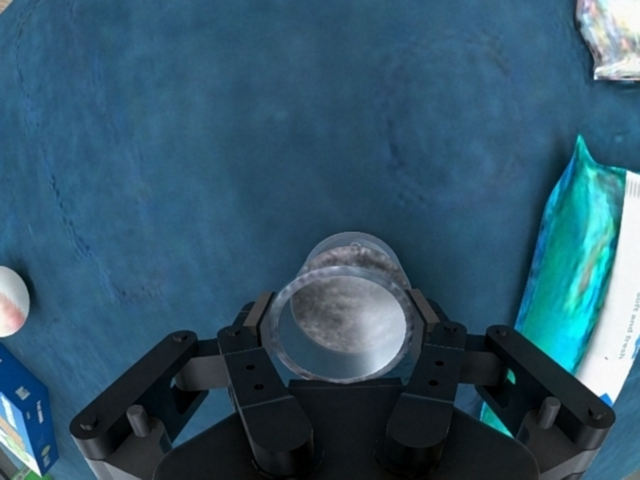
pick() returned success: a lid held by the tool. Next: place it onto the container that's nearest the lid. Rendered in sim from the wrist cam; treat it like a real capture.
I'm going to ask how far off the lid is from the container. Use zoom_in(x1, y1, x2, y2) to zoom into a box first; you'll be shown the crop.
zoom_in(250, 180, 490, 420)
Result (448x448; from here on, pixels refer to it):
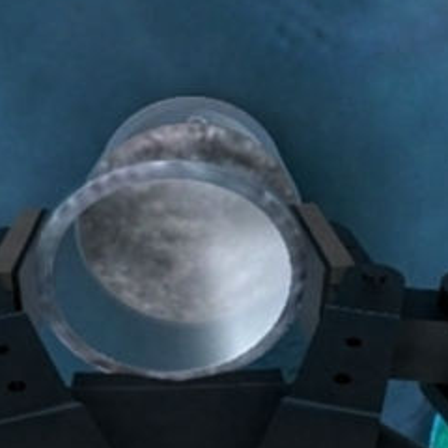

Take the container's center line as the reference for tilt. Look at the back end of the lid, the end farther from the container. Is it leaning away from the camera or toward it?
Away

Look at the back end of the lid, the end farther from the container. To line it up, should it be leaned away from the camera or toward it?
Toward it

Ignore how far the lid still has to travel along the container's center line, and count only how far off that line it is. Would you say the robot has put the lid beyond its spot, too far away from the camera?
Yes

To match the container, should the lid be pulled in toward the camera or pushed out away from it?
Pulled in

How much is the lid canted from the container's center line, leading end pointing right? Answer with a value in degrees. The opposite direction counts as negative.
-3.8

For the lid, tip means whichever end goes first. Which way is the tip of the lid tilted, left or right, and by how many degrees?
Left, 3.8 degrees

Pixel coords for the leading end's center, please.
(170, 272)

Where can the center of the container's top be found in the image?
(189, 230)

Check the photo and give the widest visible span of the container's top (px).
228 px

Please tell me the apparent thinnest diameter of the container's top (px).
204 px

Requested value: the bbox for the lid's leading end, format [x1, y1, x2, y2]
[38, 150, 301, 368]

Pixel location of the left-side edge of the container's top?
(74, 222)

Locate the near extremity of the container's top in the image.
(197, 119)

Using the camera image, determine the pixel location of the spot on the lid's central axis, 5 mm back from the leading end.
(170, 284)

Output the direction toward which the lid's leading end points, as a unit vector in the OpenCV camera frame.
[0.04, -0.34, 0.94]

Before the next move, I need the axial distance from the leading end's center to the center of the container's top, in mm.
19.4 mm

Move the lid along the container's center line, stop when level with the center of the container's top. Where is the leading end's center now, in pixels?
(174, 233)

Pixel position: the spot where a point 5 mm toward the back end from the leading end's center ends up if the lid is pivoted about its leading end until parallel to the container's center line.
(169, 283)
